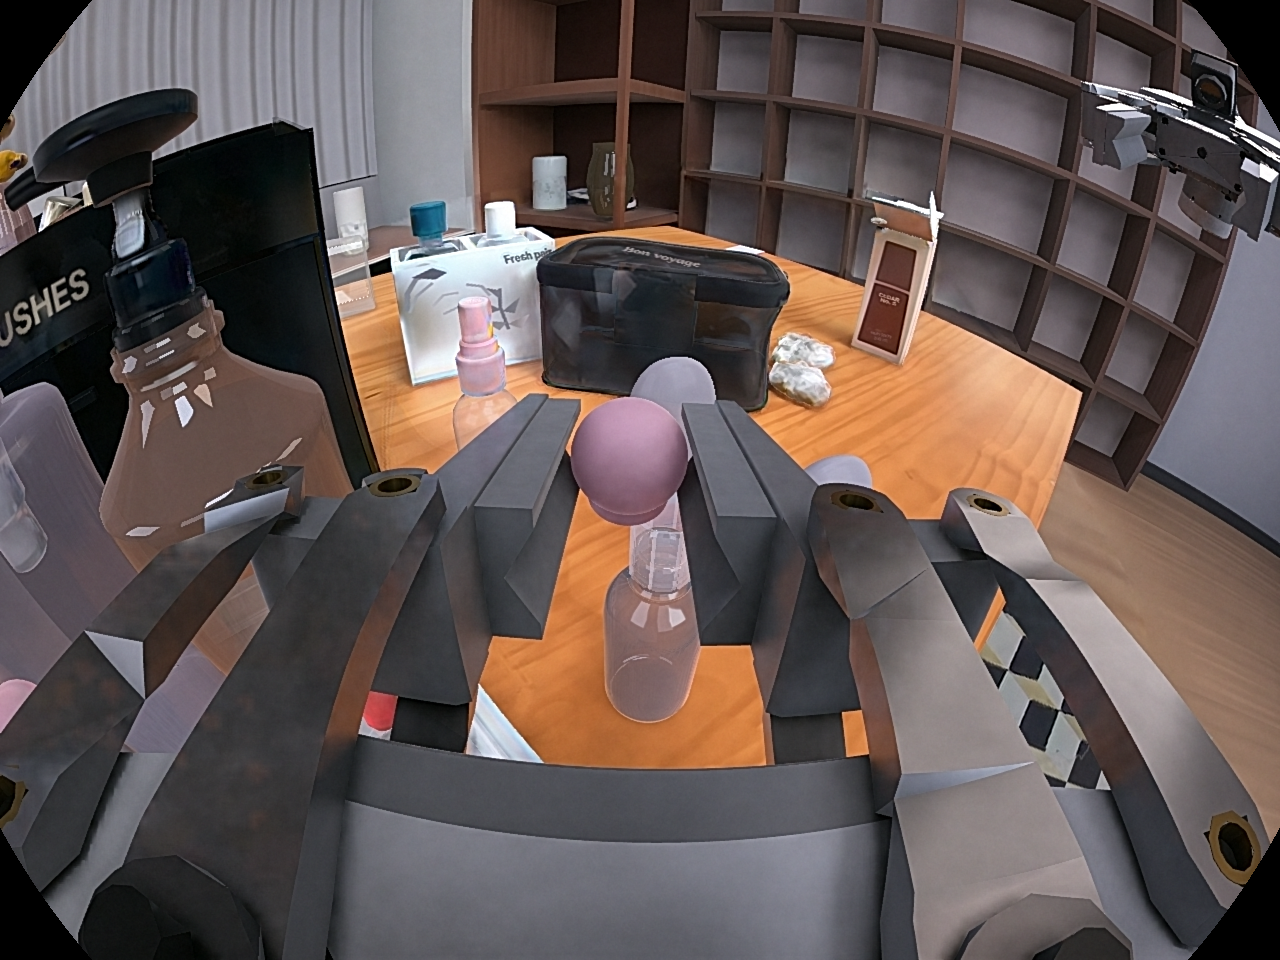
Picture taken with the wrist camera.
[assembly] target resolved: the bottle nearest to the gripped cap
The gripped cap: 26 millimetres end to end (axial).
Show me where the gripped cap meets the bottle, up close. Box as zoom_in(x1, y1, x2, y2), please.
zoom_in(480, 370, 750, 640)
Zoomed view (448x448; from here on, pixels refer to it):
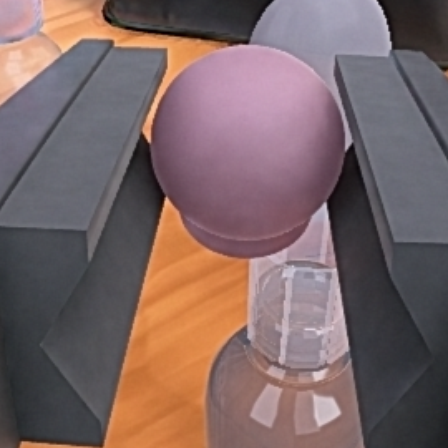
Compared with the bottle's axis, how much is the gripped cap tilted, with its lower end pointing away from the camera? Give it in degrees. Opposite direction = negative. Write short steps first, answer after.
Lower end at (245, 202)
20 mm back along its center line: (249, 105)
If it were straight, that would be at (250, 83)
The difference has a component of 19.0 px toward the camera
At about 4.3 px/mm, that's 19.0 / 4.3 = 4.4 mm
Its top leans asin(4.4 / 20) = 13° that way, so its lower end points away from the camera
Answer: +13
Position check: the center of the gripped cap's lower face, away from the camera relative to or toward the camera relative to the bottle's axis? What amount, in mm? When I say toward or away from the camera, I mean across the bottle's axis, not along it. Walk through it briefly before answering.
Lower end at (245, 202), bottle at (310, 232)
Gap along the axis ≈ 5.3 mm
Pushed straight on, it lands at (244, 230)
Its miss has a component of 3.1 px toward the camera
Scale that way ≈ 4.56 px/mm
Offset = 3.1 / 4.56 = 0.7 mm
Answer: Toward, 0.7 mm
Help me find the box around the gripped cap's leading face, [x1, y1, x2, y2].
[178, 151, 312, 259]
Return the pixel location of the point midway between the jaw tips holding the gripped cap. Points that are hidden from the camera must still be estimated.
(248, 127)
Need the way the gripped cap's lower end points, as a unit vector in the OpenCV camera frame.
[-0.04, 0.62, 0.78]
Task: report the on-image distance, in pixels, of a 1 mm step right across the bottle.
6.8
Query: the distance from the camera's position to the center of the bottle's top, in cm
12.3 cm
